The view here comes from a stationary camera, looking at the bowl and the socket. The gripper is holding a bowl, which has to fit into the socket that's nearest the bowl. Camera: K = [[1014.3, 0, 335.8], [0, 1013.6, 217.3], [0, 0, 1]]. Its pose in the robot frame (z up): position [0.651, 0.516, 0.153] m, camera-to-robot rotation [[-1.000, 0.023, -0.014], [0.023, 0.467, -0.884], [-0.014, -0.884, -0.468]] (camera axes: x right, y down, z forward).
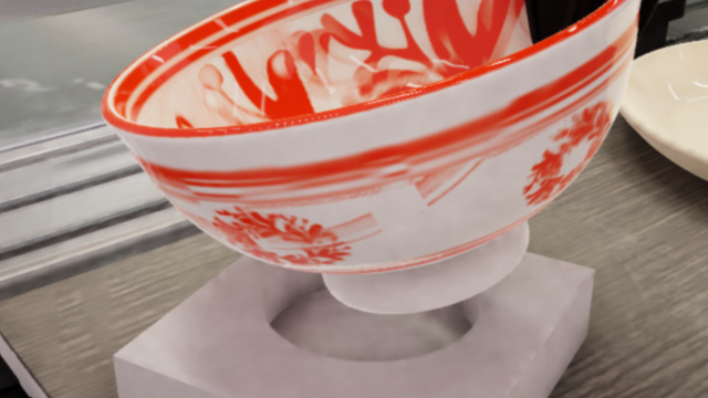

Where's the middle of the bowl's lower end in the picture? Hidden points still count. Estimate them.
(426, 259)
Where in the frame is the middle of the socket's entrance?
(370, 296)
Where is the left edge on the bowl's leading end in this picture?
(327, 280)
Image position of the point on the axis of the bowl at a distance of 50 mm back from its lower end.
(374, 61)
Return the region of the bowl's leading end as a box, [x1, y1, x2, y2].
[327, 209, 529, 317]
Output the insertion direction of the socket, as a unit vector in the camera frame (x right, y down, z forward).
[0.01, 0.88, 0.47]
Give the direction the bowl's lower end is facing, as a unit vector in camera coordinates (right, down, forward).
[0.26, 0.87, 0.41]
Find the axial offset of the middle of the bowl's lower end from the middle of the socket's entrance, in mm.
11 mm
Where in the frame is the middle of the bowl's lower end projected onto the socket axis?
(370, 256)
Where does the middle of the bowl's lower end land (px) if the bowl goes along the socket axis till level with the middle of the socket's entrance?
(425, 300)
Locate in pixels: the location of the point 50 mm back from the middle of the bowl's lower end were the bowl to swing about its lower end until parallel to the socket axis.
(433, 56)
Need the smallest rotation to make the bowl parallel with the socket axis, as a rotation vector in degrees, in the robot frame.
[-3, -14, 0]
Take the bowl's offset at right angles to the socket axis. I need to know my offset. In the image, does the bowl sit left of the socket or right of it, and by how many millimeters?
Right of it, 13 mm
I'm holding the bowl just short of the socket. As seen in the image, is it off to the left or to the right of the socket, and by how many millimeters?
To the right, 13 mm
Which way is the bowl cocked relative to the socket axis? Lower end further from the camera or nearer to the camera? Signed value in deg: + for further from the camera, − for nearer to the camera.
-2
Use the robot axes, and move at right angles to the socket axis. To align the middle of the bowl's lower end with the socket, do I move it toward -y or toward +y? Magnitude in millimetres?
-y, 2 mm
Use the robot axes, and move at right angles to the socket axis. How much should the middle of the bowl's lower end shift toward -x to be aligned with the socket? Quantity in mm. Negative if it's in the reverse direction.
-13
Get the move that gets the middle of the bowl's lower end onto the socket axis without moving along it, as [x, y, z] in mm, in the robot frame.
[13.1, -2.1, 0.0]
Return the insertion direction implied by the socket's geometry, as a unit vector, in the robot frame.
[0.00, 0.00, -1.00]
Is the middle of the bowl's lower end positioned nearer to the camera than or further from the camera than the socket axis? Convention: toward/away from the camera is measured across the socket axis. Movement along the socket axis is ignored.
Nearer
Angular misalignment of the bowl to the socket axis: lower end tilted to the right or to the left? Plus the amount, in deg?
Right, 15 degrees
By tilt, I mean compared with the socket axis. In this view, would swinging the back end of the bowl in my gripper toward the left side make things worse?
Yes
